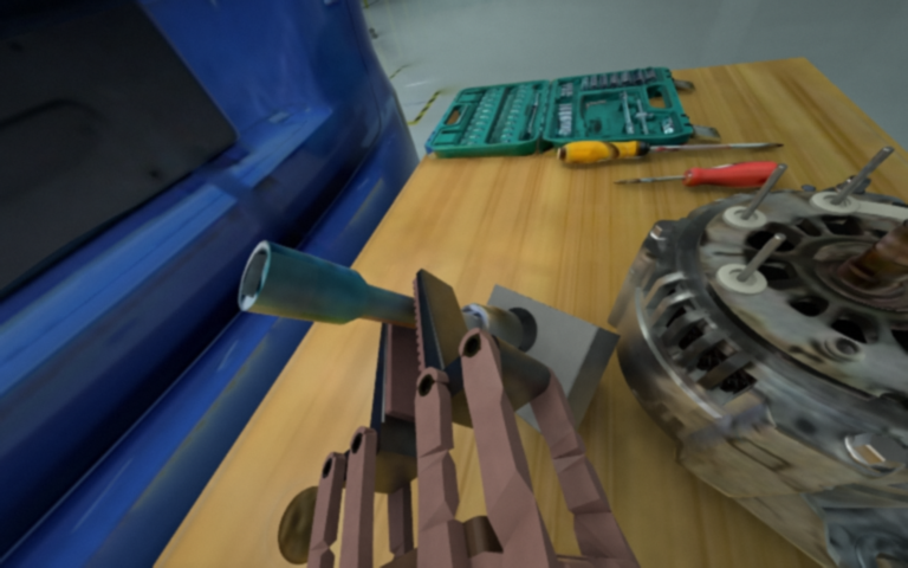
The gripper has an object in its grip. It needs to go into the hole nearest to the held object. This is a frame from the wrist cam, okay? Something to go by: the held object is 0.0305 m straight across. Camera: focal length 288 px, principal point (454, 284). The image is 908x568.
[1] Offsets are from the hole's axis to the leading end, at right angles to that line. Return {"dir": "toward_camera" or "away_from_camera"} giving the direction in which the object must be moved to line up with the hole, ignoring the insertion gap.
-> {"dir": "toward_camera"}

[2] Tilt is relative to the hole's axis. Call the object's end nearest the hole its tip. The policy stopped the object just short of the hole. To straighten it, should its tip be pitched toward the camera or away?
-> Its tip should be pitched toward the camera.

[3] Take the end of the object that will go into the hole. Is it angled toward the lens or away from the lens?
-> Away from the lens

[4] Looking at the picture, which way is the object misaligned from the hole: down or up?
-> Down
